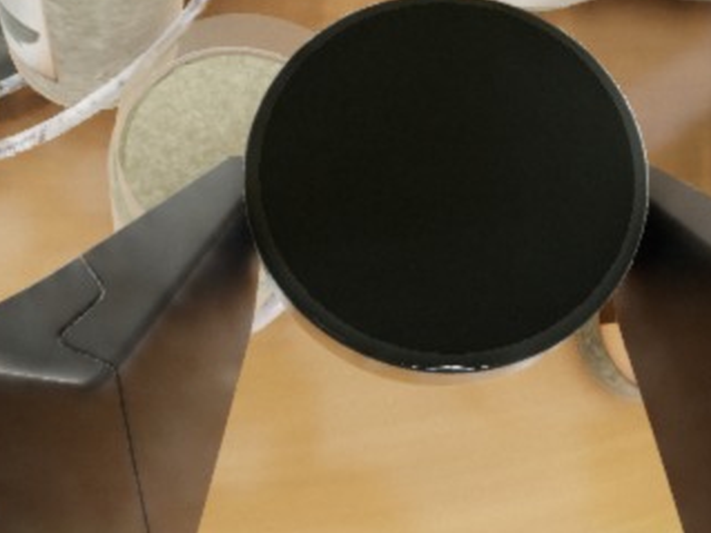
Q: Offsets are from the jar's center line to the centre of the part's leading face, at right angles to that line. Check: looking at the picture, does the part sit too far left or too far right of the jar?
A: Too far right
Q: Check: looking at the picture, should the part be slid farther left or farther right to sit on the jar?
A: Farther left
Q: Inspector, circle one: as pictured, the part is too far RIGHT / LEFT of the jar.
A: Right
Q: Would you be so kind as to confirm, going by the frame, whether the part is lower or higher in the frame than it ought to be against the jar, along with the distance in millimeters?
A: Lower, 17.0 mm
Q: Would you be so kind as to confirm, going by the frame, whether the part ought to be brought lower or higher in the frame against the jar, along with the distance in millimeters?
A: Higher, 17.0 mm
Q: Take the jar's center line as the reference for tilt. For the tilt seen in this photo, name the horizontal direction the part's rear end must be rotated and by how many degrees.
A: Right, 12.9°
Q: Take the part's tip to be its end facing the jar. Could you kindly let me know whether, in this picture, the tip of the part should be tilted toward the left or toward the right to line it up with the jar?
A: The tip should be tilted toward the left.
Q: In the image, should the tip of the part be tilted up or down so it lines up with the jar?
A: up
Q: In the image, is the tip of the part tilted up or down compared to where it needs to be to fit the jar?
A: down
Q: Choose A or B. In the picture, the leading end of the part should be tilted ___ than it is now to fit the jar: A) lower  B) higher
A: B
